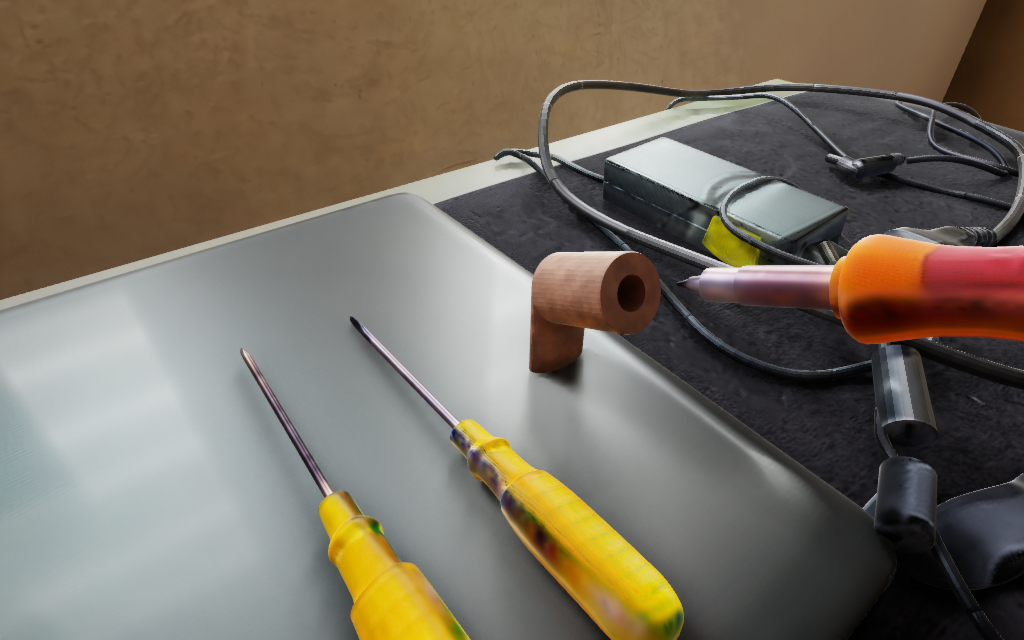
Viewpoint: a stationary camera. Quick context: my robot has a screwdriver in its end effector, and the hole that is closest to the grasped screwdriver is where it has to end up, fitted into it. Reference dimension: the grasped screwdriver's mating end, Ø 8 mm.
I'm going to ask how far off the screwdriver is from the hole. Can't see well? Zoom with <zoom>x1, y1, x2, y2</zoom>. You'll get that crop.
<zoom>590, 160, 840, 410</zoom>
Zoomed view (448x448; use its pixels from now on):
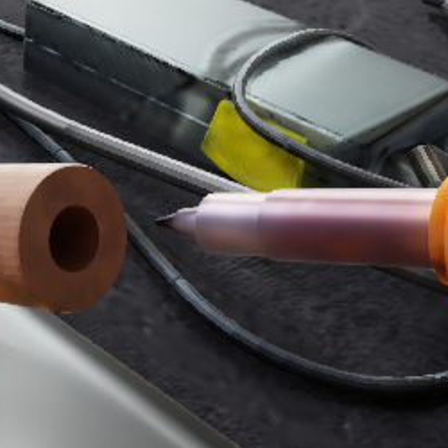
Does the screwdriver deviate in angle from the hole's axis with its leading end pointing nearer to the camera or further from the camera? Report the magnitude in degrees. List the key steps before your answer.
If it were straight, the screwdriver would be seen about 48° from end-on
It's seen about 53° from end-on
Its rear end leans 53 - 48 = 5° further from the camera, so its leading end points nearer to the camera
Answer: Nearer, 5 degrees
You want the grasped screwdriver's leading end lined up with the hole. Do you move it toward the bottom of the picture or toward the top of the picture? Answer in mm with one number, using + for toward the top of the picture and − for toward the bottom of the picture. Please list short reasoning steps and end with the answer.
Leading end at (157, 222), hole at (74, 238)
Gap along the axis ≈ 16.5 mm
Pushed straight in, it lands at (65, 217)
Its miss has a component of 20.7 px toward the top of the picture
Scale that way ≈ 7.23 px/mm
Offset = 20.7 / 7.23 = 2.9 mm
Answer: -2.9
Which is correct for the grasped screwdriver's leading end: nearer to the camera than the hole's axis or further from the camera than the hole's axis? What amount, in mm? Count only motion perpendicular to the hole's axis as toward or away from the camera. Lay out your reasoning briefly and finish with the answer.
Leading end at (157, 222), hole at (74, 238)
Gap along the axis ≈ 16.5 mm
Pushed straight in, it lands at (65, 217)
Its miss has a component of 10.7 px nearer to the camera
Scale that way ≈ 5.34 px/mm
Offset = 10.7 / 5.34 = 2.0 mm
Answer: Nearer, 2.0 mm
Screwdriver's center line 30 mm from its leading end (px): (402, 228)
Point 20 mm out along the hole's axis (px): (188, 247)
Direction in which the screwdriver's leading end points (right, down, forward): [-0.60, -0.07, 0.79]
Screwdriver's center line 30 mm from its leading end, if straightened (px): (388, 234)
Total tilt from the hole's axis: 5 degrees
